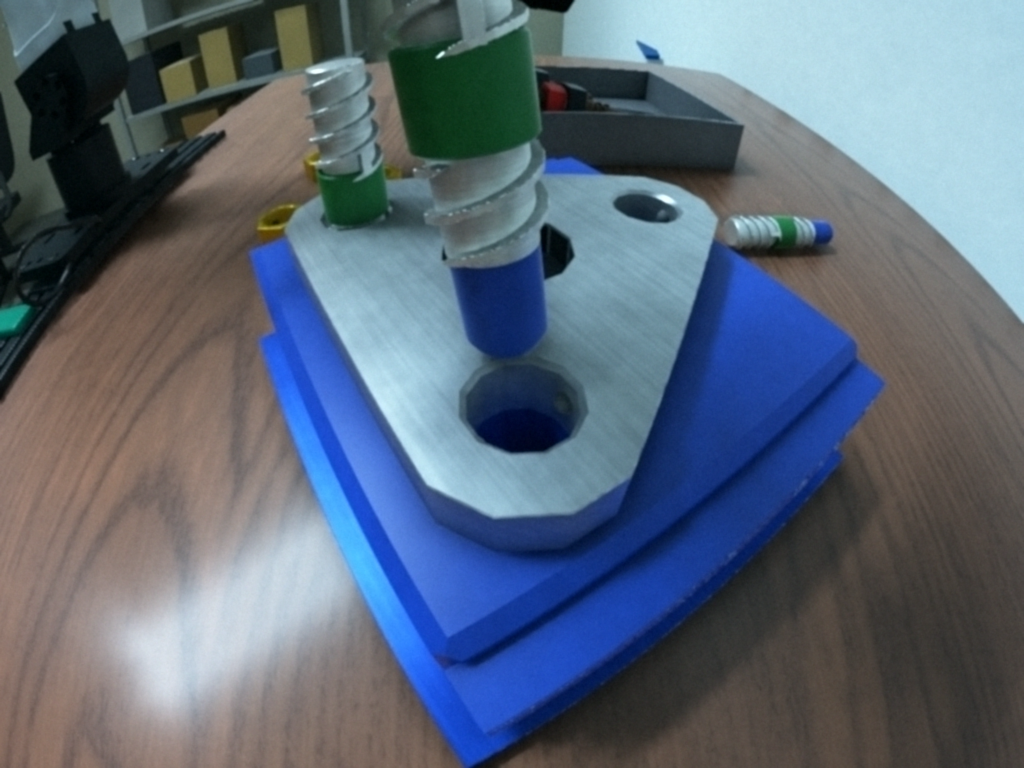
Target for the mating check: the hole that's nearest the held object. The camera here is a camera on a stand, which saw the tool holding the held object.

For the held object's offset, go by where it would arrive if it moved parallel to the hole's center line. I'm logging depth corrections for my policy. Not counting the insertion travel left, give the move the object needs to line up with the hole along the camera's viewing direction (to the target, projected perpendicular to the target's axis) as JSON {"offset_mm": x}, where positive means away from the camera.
{"offset_mm": -12}
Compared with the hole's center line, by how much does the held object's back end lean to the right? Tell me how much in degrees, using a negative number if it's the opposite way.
-8
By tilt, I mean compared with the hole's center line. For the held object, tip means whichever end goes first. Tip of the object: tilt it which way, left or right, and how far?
8° to the left
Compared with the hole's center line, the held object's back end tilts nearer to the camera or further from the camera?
Further
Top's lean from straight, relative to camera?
3° away from the camera.
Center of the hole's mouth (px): (523, 401)
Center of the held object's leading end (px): (508, 337)
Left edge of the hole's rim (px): (460, 399)
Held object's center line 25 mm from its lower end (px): (488, 219)
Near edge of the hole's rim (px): (522, 453)
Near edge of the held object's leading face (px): (506, 362)
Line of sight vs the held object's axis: 52°
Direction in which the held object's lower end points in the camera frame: [0.12, 0.71, 0.69]
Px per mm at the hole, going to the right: 5.5
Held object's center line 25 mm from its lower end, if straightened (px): (508, 222)
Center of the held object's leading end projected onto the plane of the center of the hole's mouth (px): (508, 353)
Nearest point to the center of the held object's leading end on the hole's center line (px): (523, 385)
